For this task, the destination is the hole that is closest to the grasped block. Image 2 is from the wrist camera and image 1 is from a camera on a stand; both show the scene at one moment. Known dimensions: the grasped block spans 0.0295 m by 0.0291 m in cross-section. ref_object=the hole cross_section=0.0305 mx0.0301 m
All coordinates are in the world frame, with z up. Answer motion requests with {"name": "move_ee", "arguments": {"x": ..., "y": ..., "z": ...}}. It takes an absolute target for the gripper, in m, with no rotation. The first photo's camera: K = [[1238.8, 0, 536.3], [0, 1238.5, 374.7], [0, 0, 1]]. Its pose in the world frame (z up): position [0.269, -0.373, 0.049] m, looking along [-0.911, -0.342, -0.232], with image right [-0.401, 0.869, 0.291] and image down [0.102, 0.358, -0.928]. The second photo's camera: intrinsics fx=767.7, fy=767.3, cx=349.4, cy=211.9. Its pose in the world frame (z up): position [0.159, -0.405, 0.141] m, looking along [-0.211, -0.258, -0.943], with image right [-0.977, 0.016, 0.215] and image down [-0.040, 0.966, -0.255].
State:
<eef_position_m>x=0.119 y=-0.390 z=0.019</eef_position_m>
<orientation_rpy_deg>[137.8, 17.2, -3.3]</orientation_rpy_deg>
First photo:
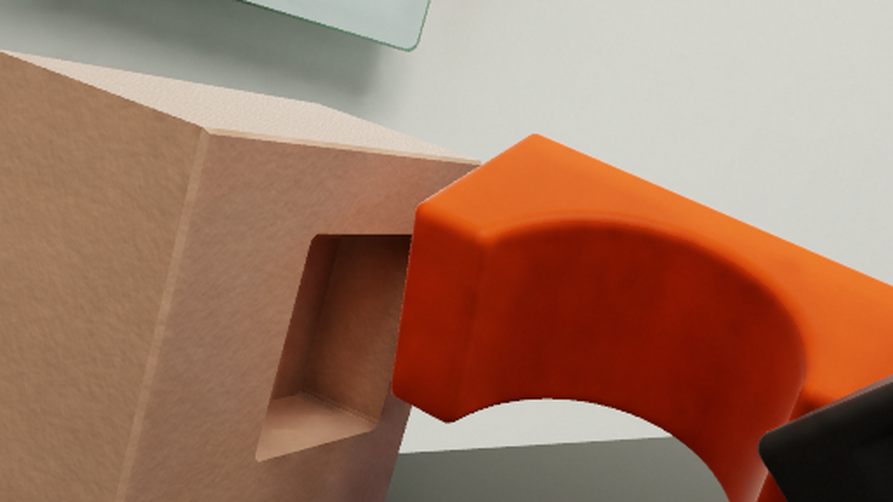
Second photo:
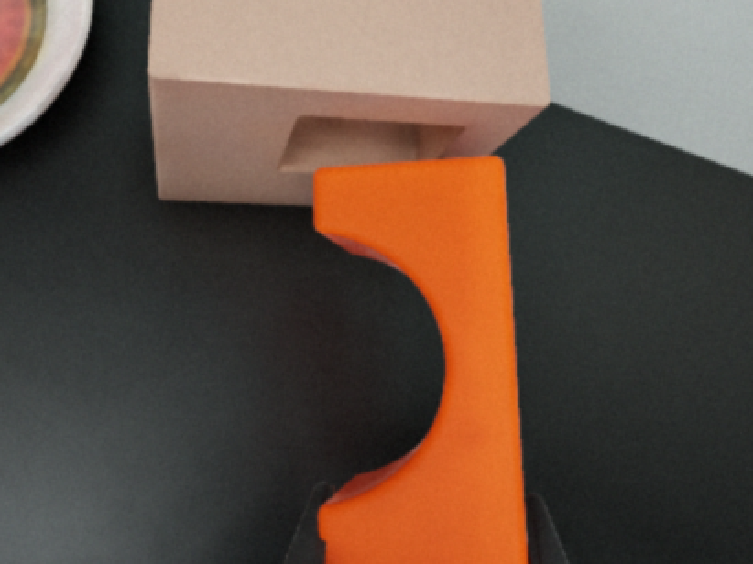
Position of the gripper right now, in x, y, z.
x=0.119 y=-0.390 z=0.019
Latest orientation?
[137.8, 17.2, -3.3]
